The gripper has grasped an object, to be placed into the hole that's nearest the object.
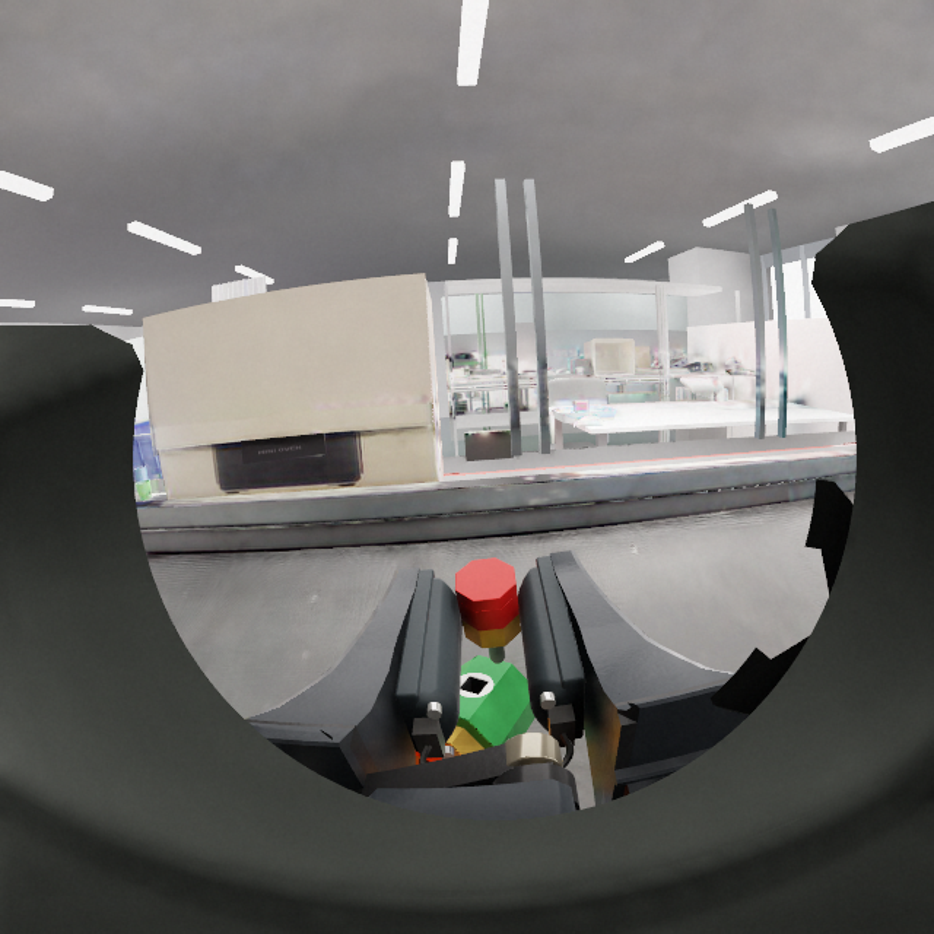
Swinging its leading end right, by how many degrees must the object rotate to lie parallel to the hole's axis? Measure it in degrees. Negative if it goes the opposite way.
-5
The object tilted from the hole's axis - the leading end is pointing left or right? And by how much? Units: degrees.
Right, 5°
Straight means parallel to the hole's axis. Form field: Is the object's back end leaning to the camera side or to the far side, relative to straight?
The back end leans 17° to the camera side.
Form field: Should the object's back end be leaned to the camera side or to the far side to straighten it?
The back end should be leaned 17° to the far side.
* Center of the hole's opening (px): [473, 684]
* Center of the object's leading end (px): [498, 659]
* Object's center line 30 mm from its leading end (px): [487, 596]
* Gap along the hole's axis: 10 mm
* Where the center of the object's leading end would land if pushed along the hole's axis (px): [498, 683]
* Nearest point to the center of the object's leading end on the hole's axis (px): [472, 661]
